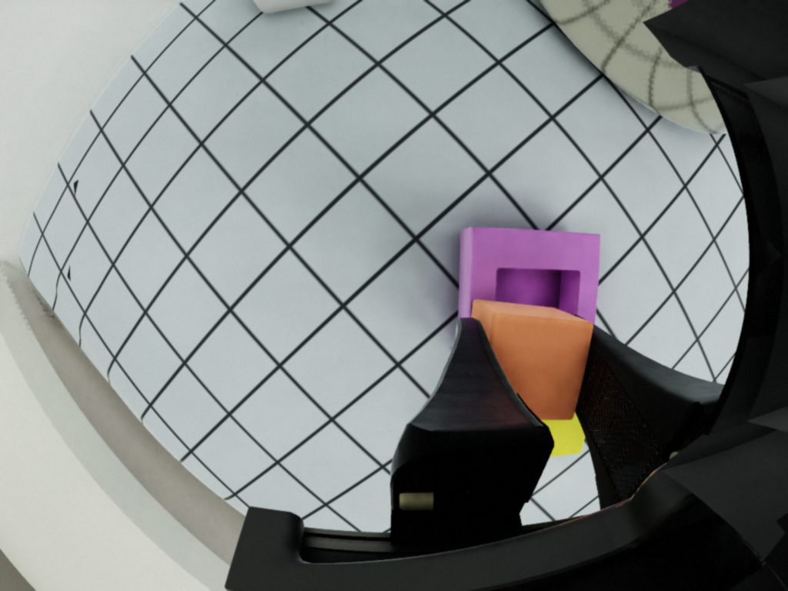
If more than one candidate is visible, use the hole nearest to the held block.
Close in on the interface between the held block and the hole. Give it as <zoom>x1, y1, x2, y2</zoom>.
<zoom>410, 210, 630, 430</zoom>
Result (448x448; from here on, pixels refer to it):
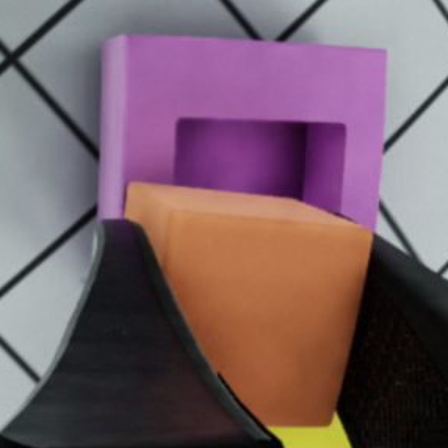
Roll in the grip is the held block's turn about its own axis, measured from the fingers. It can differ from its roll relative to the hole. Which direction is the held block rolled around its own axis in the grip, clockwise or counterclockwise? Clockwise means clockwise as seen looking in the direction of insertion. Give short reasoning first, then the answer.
Across its leading end, its midline runs from [187, 356] to [214, 189]
Square in the fingers, that would run from [195, 356] to [205, 189]
So it's rolled about 6° clockwise
=> Clockwise
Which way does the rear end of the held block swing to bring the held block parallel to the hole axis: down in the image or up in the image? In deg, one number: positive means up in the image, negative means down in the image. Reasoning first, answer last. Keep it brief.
Leading end at [201, 275]
30 mm back along its center line: [253, 322]
If it were straight, that would be at [250, 326]
The difference has a component of 4.4 px up in the image
At about 6.08 px/mm, that's 4.4 / 6.08 = 0.7 mm
Its rear end leans asin(0.7 / 30) = 1° that way, so its leading end points down in the image
=> -1
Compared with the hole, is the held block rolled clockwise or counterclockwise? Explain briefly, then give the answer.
Across its leading end, its midline runs from [187, 356] to [214, 189]
Matched to the hole, that would run from [194, 356] to [207, 189]
So it's rolled about 5° clockwise
=> Clockwise
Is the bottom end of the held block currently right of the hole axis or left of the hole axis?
Left
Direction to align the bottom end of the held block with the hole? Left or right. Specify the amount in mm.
Right, 11.5 mm
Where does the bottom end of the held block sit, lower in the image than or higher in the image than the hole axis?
Lower
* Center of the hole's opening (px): [259, 210]
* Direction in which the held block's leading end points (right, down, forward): [0.03, -0.11, 0.99]
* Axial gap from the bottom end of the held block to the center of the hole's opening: 1.0 mm
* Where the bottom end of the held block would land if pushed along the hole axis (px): [200, 273]
